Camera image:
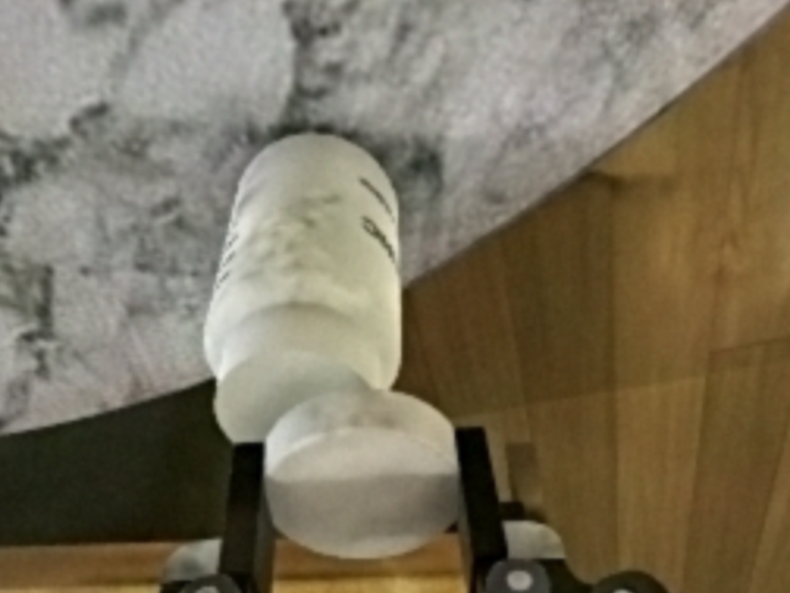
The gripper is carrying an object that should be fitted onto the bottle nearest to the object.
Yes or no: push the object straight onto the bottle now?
No. Move the object 16.4 mm to the left and 1.2 mm toward the viewer. Then slide it straight on.
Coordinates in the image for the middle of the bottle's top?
[297, 414]
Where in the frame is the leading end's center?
[363, 460]
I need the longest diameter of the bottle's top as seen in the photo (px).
165 px
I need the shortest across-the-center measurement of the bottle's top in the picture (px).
117 px
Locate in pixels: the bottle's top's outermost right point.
[380, 420]
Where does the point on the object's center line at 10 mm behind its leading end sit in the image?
[363, 492]
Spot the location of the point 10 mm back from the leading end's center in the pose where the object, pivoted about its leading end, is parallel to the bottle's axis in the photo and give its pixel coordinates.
[362, 493]
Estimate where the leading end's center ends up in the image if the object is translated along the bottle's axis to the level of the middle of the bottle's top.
[363, 422]
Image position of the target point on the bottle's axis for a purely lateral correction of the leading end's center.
[294, 452]
